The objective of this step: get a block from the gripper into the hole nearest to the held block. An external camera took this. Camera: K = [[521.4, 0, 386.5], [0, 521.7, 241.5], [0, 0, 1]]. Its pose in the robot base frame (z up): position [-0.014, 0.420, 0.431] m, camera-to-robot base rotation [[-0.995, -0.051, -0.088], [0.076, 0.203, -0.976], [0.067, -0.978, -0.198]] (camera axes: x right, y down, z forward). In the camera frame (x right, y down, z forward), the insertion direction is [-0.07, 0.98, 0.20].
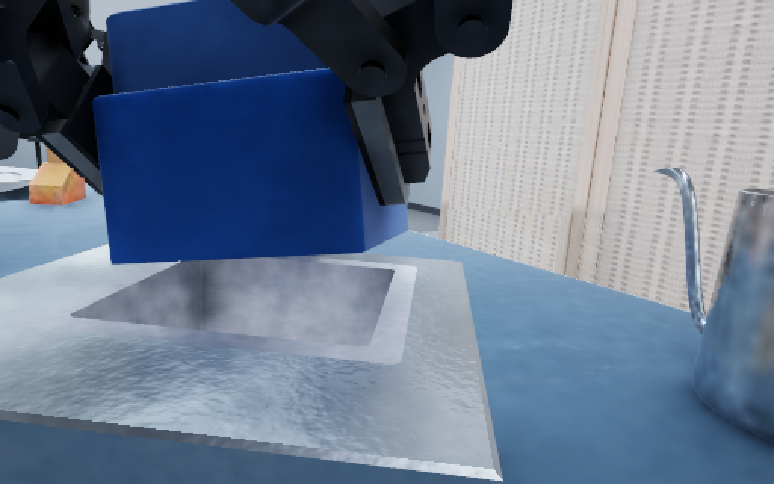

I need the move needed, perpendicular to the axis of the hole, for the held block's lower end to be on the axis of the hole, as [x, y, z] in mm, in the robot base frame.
[3.0, 12.9, 0.0]
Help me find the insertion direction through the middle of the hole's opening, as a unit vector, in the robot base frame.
[0.00, 0.00, -1.00]
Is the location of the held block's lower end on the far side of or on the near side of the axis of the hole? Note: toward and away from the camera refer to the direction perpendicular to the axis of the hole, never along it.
far side
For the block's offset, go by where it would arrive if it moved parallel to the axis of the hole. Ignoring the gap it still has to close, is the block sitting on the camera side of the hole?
No
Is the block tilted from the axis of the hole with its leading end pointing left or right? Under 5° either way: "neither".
right
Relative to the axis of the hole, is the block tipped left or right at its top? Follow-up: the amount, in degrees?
left, 6°
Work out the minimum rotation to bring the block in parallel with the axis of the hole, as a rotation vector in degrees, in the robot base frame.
[-7, -7, 0]
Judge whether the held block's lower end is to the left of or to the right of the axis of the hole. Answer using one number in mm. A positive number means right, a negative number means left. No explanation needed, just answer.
+4.6
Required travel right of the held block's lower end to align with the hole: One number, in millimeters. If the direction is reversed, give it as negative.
-4.6
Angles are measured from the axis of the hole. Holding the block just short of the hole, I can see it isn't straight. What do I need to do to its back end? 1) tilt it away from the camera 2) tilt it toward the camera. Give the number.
2
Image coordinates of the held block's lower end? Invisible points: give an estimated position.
[283, 244]
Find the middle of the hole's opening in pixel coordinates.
[264, 287]
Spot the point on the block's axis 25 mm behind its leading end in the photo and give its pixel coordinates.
[275, 156]
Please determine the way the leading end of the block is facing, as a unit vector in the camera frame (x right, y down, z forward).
[0.07, 0.99, 0.09]
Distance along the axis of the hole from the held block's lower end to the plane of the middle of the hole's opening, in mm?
9.0 mm
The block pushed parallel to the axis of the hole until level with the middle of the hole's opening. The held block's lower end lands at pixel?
[282, 275]
